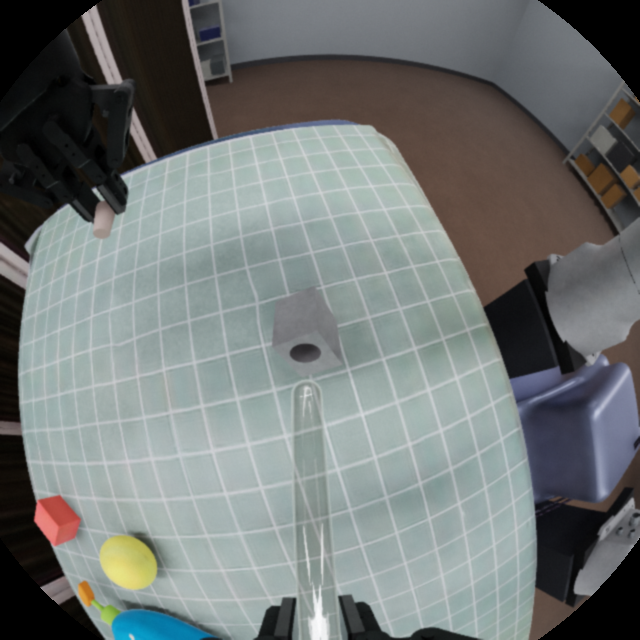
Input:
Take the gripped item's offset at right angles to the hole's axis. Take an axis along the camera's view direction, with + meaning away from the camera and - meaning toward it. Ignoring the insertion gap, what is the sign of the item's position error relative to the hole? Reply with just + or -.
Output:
+
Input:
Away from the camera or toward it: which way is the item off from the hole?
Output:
away
